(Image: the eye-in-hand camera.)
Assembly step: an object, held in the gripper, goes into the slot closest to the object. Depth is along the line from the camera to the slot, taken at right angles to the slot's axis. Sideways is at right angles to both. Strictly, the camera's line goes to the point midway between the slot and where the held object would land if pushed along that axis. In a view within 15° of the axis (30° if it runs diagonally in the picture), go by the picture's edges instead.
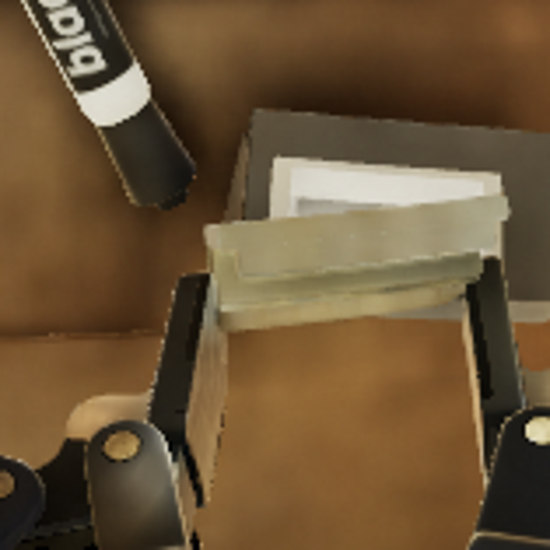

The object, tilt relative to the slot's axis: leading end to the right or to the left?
left

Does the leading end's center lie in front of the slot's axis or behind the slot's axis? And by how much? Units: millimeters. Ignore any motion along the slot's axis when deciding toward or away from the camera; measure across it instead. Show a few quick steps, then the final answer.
Leading end at [326, 267], slot at [387, 218]
Gap along the axis ≈ 35.8 mm
Pushed straight in, it lands at [308, 303]
Its miss has a component of 112.9 px toward the viewer
Scale that way ≈ 4.36 px/mm
Offset = 112.9 / 4.36 = 25.9 mm
Answer: 25.9 mm in front

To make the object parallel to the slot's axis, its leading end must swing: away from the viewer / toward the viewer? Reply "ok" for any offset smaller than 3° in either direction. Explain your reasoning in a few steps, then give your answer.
Leading end at [326, 267]
30 mm back along its center line: [357, 274]
If it were straight, that would be at [347, 224]
The difference has a component of 36.8 px toward the viewer
At about 6.18 px/mm, that's 36.8 / 6.18 = 6.0 mm
Its rear end leans asin(6.0 / 30) = 12° that way, so its leading end points away from the viewer
Answer: toward

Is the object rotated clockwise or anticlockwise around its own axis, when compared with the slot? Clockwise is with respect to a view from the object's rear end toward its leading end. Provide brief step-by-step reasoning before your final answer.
Across its leading end, its midline runs from [321, 214] to [332, 319]
Matched to the slot, that would run from [331, 214] to [322, 319]
So it's rolled about 11° anticlockwise
Answer: anticlockwise

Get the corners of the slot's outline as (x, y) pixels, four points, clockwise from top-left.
[291, 166], [483, 181], [483, 268], [285, 255]

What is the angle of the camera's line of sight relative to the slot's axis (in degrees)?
18
